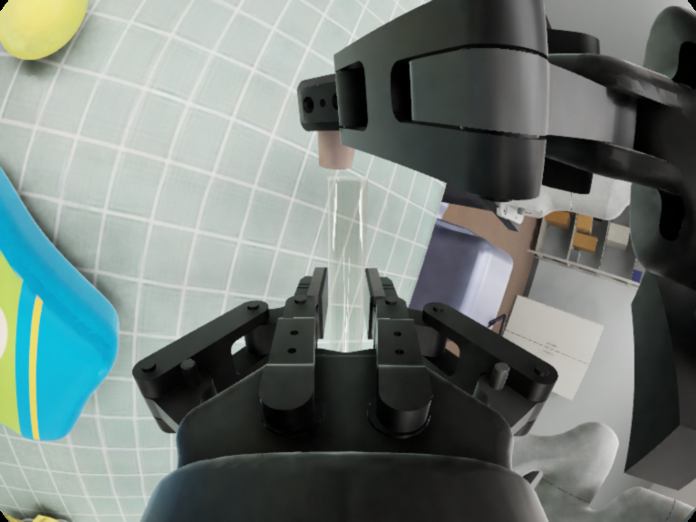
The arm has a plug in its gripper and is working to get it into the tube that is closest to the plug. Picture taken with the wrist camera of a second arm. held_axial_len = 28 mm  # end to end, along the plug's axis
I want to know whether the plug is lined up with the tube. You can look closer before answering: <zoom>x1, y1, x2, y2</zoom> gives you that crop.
<zoom>270, 100, 390, 220</zoom>
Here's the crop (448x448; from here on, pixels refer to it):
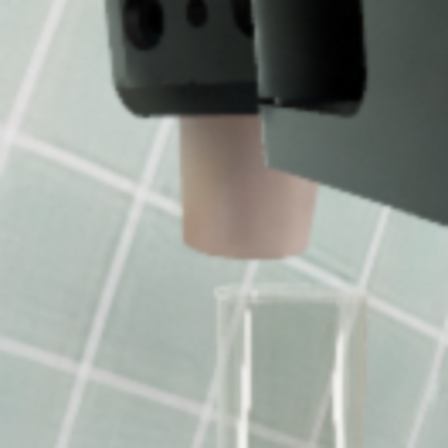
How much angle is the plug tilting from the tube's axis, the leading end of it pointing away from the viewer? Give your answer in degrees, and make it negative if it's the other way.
13.3
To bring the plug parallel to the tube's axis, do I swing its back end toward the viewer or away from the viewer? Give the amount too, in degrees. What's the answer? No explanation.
Away, 13.3 deg
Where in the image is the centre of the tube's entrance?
(292, 288)
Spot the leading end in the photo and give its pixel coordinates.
(245, 245)
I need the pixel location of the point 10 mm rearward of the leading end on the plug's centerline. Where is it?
(250, 167)
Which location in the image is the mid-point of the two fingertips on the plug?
(253, 11)
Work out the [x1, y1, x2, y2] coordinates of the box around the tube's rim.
[225, 285, 358, 292]
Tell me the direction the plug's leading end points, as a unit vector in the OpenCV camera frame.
[-0.07, 0.84, 0.54]
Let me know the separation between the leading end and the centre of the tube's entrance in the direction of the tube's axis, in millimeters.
5.5 mm
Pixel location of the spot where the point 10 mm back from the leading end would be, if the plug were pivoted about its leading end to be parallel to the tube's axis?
(246, 166)
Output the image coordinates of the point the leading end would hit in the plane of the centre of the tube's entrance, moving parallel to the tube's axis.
(245, 289)
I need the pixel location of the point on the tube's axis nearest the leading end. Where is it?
(292, 245)
